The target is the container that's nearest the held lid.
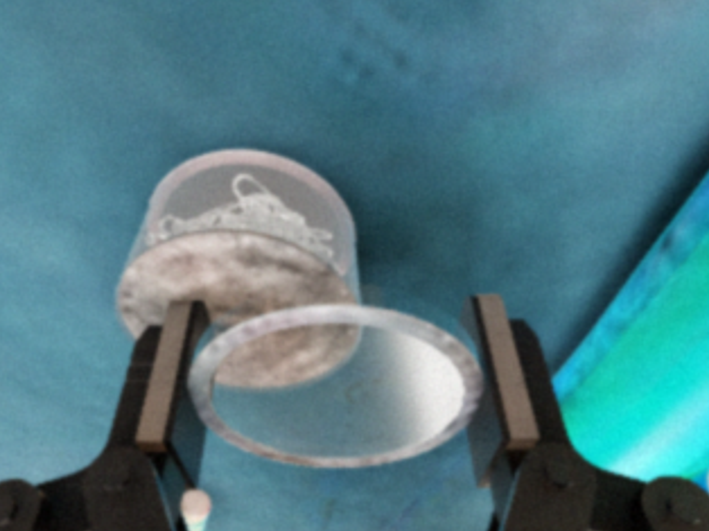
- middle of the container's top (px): (241, 323)
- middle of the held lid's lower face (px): (334, 381)
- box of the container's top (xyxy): [116, 228, 363, 388]
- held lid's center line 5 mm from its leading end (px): (334, 401)
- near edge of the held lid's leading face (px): (355, 283)
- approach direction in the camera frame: [0.03, -0.82, 0.57]
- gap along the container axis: 1.8 cm
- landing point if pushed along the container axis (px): (335, 316)
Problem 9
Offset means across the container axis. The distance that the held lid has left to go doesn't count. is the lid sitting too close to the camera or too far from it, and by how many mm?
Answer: too close to the camera, 6 mm
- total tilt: 1 degree
